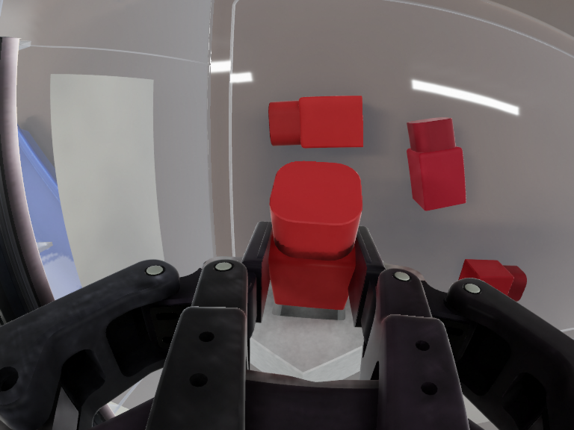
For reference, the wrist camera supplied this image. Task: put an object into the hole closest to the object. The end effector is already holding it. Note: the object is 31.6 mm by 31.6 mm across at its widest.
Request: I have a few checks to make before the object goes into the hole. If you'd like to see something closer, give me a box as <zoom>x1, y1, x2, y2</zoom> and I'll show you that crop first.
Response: <zoom>170, 90, 450, 370</zoom>
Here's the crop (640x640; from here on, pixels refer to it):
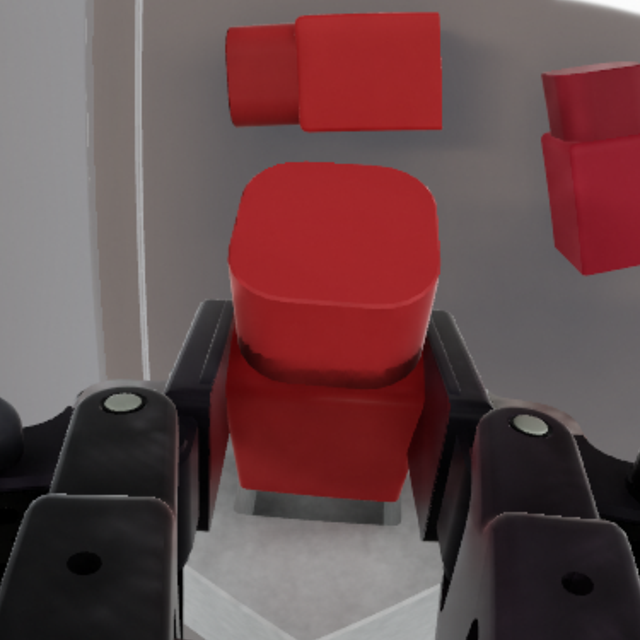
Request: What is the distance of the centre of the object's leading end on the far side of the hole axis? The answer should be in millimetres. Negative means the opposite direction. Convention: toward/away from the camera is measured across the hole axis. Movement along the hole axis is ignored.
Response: 0
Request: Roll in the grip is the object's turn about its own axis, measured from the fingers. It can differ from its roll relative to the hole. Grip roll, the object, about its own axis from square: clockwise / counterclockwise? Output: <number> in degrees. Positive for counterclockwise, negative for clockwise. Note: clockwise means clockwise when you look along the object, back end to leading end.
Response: -2
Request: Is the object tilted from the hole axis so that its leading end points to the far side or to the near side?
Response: Far side
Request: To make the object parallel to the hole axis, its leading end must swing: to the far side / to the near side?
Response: Near side
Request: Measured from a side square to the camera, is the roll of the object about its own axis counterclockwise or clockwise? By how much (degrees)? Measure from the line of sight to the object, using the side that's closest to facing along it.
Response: Clockwise, 2°
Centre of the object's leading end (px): [325, 427]
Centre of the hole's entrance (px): [322, 454]
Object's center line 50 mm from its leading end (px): [335, 259]
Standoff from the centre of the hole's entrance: 9 mm
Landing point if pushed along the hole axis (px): [324, 452]
